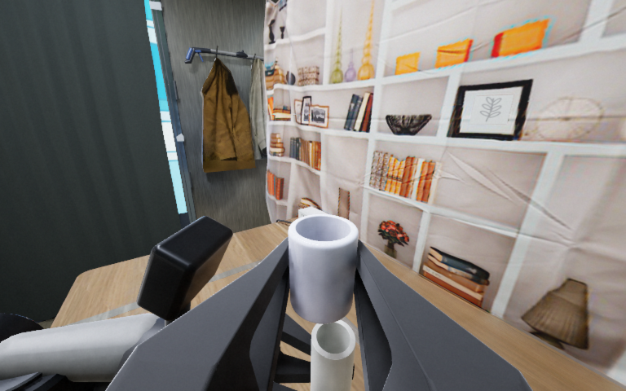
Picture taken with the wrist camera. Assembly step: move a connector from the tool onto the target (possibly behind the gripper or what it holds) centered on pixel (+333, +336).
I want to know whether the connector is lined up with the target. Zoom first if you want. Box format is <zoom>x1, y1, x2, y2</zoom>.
<zoom>240, 141, 490, 391</zoom>
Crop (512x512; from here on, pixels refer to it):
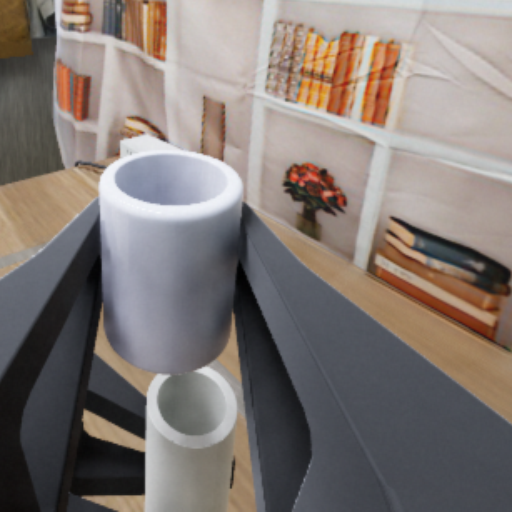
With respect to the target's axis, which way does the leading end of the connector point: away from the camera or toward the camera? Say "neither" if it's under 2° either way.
neither
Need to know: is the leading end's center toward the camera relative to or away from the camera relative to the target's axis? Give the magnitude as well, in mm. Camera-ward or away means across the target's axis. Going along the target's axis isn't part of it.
2 mm toward
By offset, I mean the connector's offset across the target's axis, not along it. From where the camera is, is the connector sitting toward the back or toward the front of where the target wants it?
front
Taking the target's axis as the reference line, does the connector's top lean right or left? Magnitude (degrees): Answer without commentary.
0°
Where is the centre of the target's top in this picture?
(191, 400)
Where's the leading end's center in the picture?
(166, 321)
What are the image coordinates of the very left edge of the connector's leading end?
(104, 315)
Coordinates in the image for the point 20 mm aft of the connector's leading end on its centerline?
(168, 256)
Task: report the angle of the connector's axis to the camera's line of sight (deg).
46
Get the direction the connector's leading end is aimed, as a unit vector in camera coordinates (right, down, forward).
[-0.01, 0.95, 0.31]
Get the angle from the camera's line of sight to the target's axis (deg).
39
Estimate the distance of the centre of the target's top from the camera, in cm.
15.0 cm
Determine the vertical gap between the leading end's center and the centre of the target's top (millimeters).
29
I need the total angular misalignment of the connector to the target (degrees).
1
